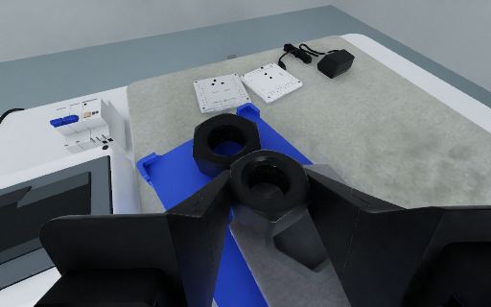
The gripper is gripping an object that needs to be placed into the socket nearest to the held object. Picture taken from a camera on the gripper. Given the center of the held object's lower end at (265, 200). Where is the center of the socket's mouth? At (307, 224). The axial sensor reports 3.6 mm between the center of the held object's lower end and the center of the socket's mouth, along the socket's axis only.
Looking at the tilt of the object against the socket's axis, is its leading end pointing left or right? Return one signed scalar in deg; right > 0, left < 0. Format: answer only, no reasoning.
1
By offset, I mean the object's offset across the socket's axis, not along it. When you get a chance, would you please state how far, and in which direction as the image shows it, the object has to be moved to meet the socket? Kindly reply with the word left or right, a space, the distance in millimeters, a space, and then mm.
right 26.1 mm
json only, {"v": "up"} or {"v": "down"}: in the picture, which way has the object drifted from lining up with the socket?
{"v": "up"}
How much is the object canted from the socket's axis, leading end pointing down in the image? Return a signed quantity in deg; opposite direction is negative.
9
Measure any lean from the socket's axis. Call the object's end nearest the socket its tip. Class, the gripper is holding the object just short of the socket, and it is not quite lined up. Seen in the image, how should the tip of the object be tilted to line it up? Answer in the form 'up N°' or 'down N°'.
up 9°
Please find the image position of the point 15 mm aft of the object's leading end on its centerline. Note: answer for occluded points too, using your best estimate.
(267, 188)
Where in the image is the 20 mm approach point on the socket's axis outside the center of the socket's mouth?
(319, 216)
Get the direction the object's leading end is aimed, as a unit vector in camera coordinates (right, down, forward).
[0.02, 0.67, 0.74]
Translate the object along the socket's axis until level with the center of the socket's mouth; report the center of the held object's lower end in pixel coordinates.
(264, 202)
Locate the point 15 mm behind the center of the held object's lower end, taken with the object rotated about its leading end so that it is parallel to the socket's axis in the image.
(268, 192)
